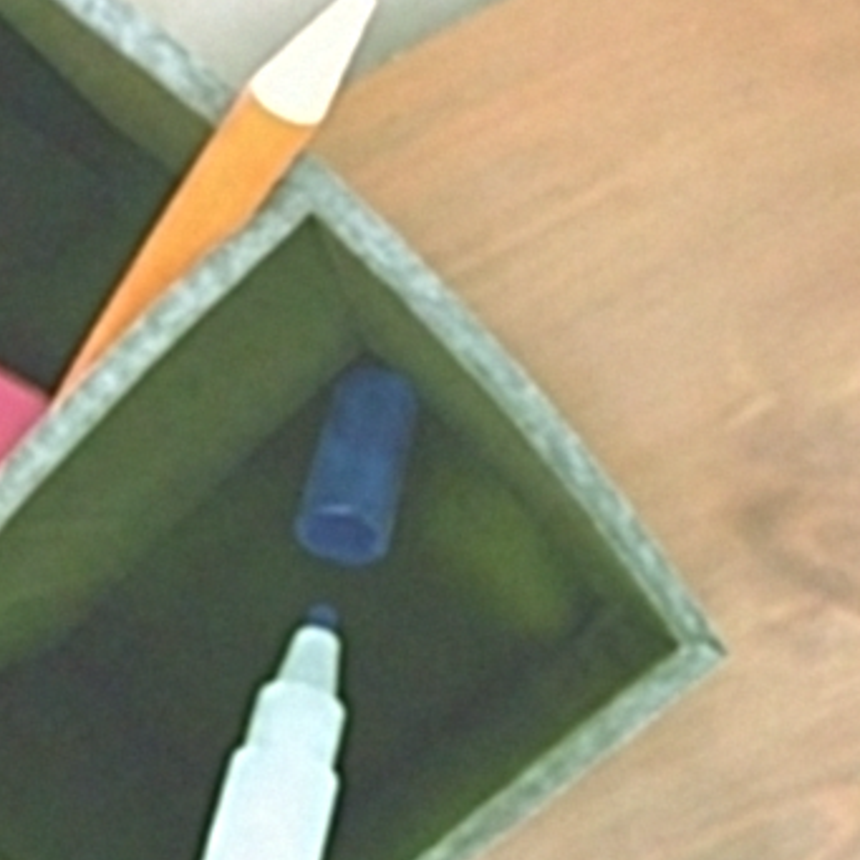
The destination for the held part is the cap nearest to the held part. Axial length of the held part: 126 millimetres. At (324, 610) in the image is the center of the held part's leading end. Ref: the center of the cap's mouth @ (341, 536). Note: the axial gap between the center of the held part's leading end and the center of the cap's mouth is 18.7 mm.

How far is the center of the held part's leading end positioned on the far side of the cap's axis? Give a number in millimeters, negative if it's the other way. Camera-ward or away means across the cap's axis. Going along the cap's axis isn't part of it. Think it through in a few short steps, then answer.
Leading end at (324, 610), cap at (341, 536)
Gap along the axis ≈ 18.7 mm
Pushed straight in, it lands at (348, 517)
Its miss has a component of 19.9 px toward the camera
Scale that way ≈ 3.75 px/mm
Offset = 19.9 / 3.75 = 5.3 mm
Answer: -5.3
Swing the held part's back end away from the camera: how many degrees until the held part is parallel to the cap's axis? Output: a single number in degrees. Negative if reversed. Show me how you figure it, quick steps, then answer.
If it were straight, the held part would be seen about 56° from end-on
It's seen about 53° from end-on
Its back end leans 56 - 53 = 3° toward the camera, so its leading end points away from the camera
Answer: 3
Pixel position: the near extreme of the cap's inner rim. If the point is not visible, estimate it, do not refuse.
(346, 514)
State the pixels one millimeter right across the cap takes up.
6.3
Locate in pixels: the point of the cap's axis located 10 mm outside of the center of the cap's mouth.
(328, 584)
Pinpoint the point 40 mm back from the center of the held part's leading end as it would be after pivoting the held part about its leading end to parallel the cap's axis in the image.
(262, 847)
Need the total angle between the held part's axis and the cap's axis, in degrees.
3 degrees
